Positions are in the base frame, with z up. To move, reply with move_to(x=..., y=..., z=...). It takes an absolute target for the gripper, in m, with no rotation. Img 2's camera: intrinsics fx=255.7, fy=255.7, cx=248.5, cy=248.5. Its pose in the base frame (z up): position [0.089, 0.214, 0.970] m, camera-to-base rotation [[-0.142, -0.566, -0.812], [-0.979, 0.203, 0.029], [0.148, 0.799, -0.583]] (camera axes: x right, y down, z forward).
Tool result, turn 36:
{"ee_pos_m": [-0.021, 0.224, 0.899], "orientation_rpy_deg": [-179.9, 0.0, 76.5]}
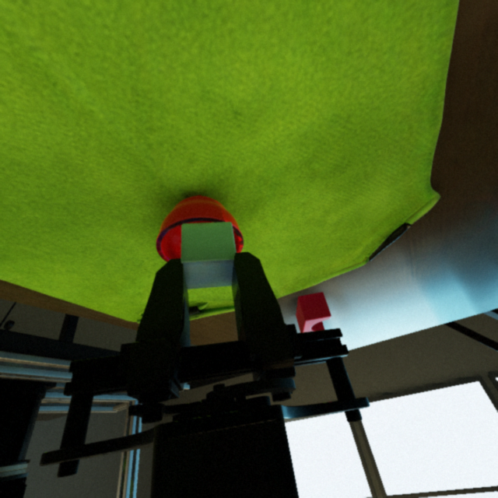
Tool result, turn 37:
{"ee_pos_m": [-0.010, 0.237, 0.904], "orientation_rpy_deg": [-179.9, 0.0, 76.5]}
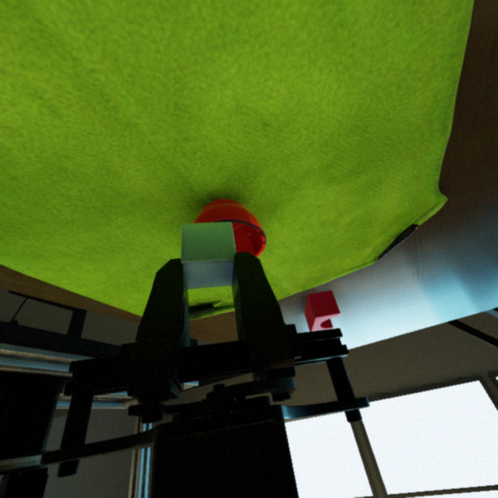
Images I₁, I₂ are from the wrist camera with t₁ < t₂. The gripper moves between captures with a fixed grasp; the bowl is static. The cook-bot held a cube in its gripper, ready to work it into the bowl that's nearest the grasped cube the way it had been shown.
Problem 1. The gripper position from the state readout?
[-0.010, 0.237, 0.904]
